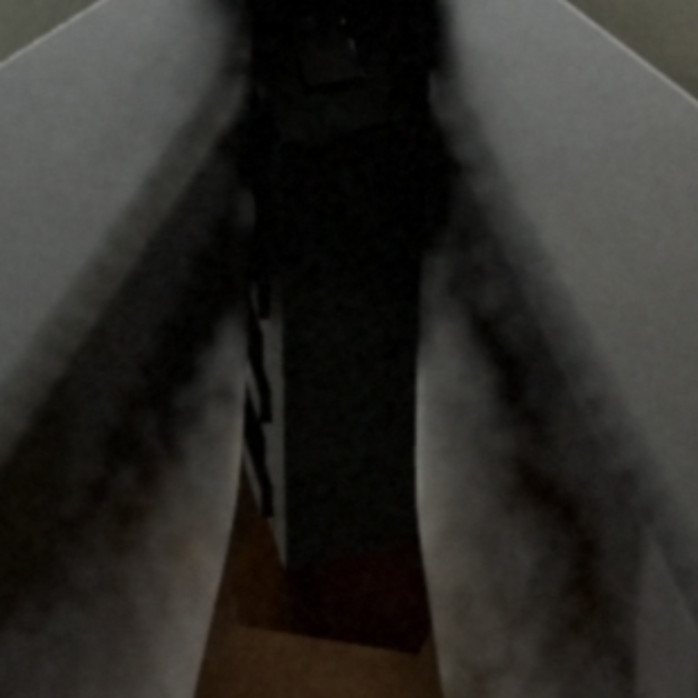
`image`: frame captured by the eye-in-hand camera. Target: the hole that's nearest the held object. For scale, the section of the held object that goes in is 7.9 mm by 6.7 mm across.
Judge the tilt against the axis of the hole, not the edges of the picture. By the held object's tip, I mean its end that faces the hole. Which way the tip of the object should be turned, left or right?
It should be turned to the right.
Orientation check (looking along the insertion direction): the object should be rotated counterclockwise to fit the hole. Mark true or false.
False
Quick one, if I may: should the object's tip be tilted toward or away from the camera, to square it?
Toward
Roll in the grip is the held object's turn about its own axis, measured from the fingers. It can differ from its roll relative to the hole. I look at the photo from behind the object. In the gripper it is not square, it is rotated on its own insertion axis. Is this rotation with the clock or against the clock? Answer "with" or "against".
against
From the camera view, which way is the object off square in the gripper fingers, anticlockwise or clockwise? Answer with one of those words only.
anticlockwise
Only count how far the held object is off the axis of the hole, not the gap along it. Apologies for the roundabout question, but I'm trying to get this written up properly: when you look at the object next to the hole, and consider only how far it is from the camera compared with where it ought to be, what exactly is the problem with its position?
It's too far from the camera
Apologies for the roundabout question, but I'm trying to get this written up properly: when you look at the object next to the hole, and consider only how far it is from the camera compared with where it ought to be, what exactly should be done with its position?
Move it closer to the camera
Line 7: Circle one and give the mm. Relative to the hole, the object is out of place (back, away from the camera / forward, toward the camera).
Back, away from the camera, 2.3 mm
